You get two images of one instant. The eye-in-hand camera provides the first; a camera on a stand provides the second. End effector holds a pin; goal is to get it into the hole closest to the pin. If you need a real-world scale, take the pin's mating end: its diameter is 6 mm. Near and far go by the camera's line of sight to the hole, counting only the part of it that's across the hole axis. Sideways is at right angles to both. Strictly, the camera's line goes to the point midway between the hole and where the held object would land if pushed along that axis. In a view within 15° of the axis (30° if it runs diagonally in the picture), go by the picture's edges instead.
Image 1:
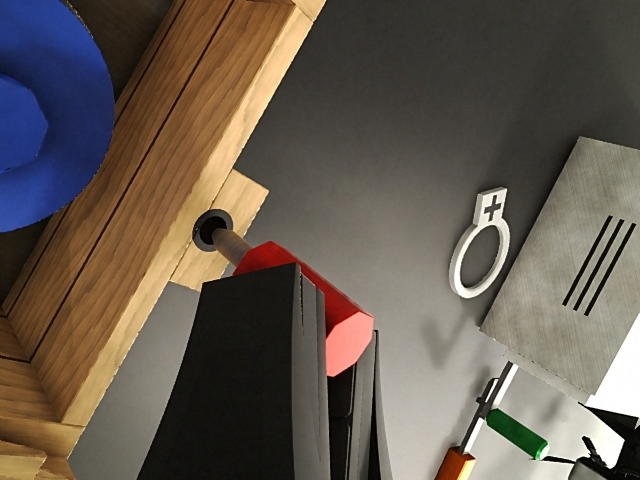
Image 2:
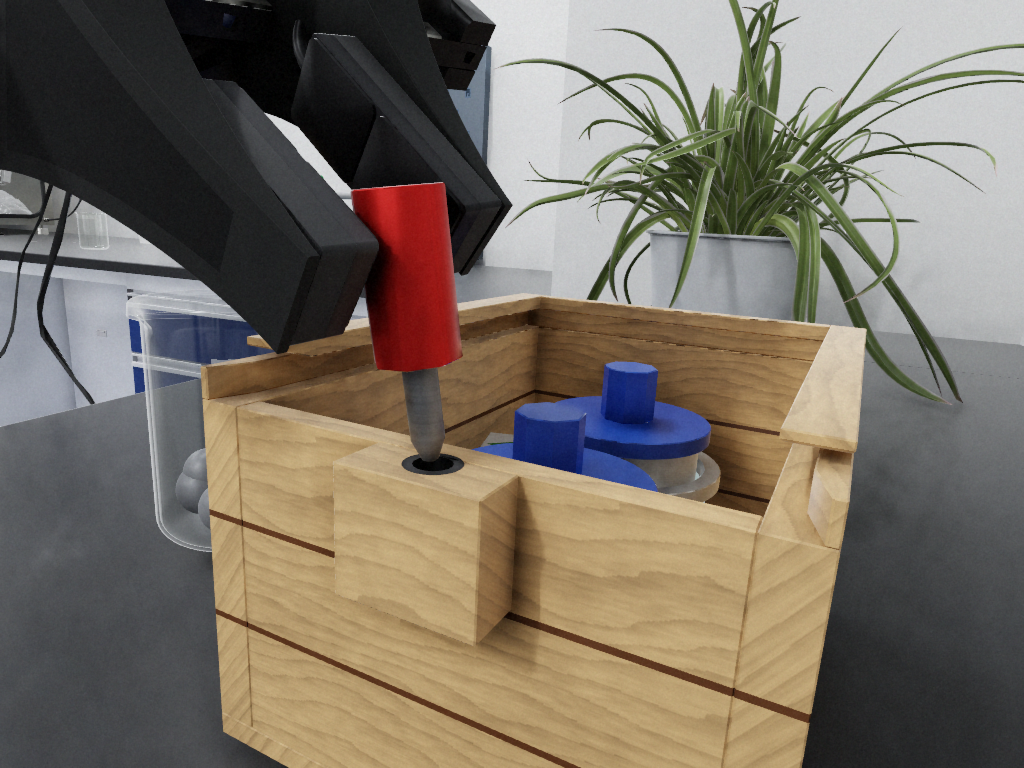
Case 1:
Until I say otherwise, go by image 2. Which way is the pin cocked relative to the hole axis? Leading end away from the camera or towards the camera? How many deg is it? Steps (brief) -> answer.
If it were straight, the pin would be seen about 70° from end-on
It's seen about 68° from end-on
Its back end leans 70 - 68 = 2° towards the camera, so its leading end points away from the camera
So: 2 deg away
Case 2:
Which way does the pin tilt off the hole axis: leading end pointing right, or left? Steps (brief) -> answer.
Leading end at [430, 459]
30 mm back along its center line: [409, 288]
If it were straight, that would be at [434, 287]
The difference has a component of 24.5 px left
At about 6.19 px/mm, that's 24.5 / 6.19 = 4.0 mm
Its back end leans asin(4.0 / 30) = 8° that way, so its leading end points right
So: right
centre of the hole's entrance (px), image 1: [213, 230]
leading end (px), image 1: [216, 233]
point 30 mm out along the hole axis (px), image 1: [286, 281]
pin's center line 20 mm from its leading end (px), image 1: [265, 275]
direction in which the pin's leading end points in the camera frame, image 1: [-0.64, -0.46, 0.62]
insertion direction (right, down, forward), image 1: [-0.62, -0.35, 0.70]
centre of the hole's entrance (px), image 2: [433, 463]
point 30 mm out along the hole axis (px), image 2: [436, 292]
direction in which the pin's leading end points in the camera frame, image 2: [0.08, 0.95, 0.29]
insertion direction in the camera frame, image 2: [-0.05, 0.97, 0.24]
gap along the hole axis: 0.9 mm
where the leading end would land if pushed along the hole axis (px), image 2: [430, 464]
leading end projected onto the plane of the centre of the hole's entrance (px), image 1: [214, 232]
